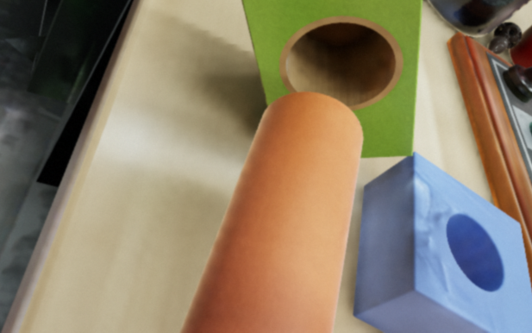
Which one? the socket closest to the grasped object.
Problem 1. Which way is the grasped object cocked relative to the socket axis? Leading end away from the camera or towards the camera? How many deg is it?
Away, 7°
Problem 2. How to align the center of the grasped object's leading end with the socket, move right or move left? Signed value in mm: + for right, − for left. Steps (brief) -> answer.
Leading end at (311, 133), socket at (340, 68)
Gap along the axis ≈ 26.3 mm
Pushed straight in, it lands at (313, 82)
Its miss has a component of 26.4 px left
Scale that way ≈ 2.64 px/mm
Offset = 26.4 / 2.64 = 10.0 mm
Answer: 10.0
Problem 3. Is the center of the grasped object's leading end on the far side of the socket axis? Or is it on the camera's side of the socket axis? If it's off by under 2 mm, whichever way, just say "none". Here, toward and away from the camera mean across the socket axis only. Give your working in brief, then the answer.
Leading end at (311, 133), socket at (340, 68)
Gap along the axis ≈ 26.3 mm
Pushed straight in, it lands at (313, 82)
Its miss has a component of 14.7 px away from the camera
Scale that way ≈ 1.99 px/mm
Offset = 14.7 / 1.99 = 7.4 mm
Answer: Far side
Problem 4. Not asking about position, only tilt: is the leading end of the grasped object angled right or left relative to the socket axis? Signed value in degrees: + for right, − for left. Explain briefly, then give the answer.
Leading end at (311, 133)
50 mm back along its center line: (281, 245)
If it were straight, that would be at (306, 258)
The difference has a component of 24.4 px left
At about 3.43 px/mm, that's 24.4 / 3.43 = 7.1 mm
Its back end leans asin(7.1 / 50) = 8° that way, so its leading end points right
Answer: 8
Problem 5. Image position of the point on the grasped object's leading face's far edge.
(310, 169)
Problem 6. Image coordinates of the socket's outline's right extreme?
(395, 68)
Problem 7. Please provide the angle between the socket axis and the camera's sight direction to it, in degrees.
41°
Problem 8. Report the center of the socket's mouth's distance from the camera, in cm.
19.8 cm
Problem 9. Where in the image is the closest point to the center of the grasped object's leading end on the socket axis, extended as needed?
(340, 118)
